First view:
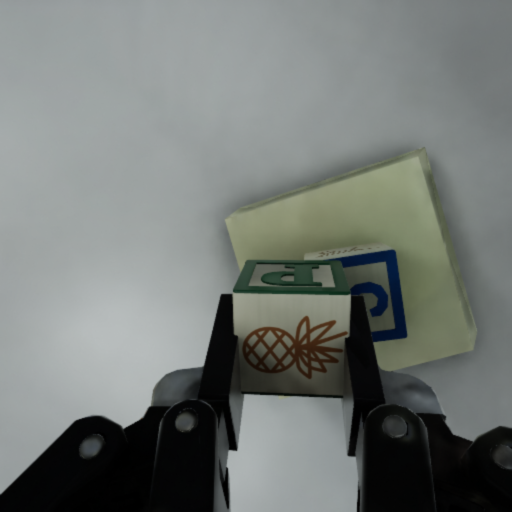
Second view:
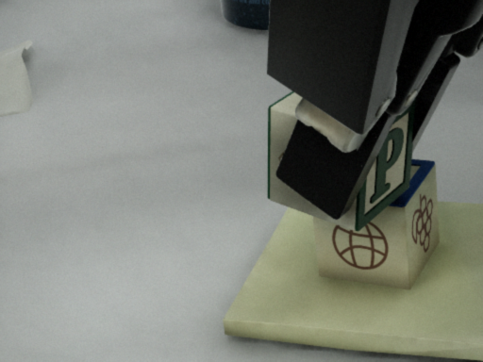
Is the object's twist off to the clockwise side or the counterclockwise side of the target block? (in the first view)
clockwise

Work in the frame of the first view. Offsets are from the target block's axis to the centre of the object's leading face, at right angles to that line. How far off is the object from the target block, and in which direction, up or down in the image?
0.8 mm down

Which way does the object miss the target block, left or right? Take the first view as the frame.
left

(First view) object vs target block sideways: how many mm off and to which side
20.3 mm, left

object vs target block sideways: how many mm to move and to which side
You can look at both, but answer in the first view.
20.3 mm, right

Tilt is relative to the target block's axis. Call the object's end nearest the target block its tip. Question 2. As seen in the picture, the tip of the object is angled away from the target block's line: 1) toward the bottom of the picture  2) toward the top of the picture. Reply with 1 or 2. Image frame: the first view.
2
